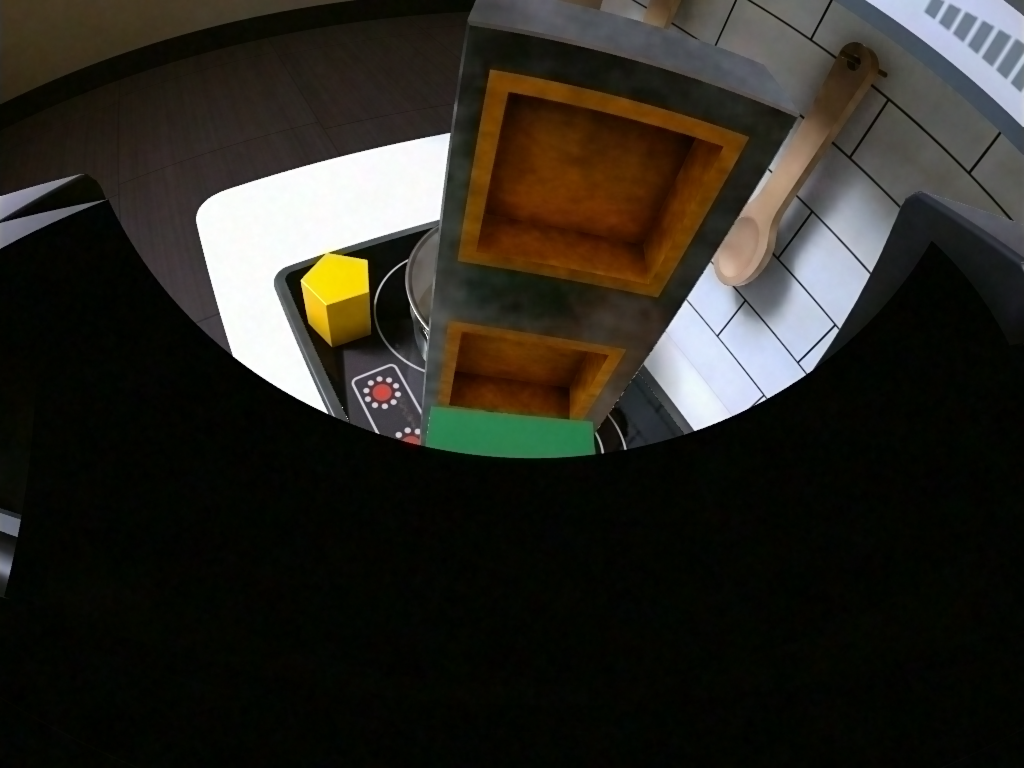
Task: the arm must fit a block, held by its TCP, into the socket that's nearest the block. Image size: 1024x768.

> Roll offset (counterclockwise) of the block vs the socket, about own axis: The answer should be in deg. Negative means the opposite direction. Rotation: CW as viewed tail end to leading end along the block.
3.7
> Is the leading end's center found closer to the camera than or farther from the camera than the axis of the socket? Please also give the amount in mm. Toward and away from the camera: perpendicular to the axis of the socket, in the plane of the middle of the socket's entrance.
Closer, 4.3 mm
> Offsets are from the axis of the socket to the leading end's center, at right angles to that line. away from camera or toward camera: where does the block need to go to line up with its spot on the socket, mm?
away from camera, 4.3 mm
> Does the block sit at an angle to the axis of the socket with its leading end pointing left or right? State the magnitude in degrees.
Left, 1.3 degrees
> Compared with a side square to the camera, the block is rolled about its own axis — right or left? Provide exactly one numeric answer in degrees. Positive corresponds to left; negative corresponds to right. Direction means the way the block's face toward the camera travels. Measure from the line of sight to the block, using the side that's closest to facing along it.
-5.0
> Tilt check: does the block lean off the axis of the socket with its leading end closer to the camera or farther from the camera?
Farther
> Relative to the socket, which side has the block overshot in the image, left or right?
Left
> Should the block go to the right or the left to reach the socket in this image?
The right
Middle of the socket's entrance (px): x=522, y=382
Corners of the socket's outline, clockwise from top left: x=461, y=331, x=608, y=354, x=569, y=422, x=449, y=405
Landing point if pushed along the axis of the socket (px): x=509, y=373
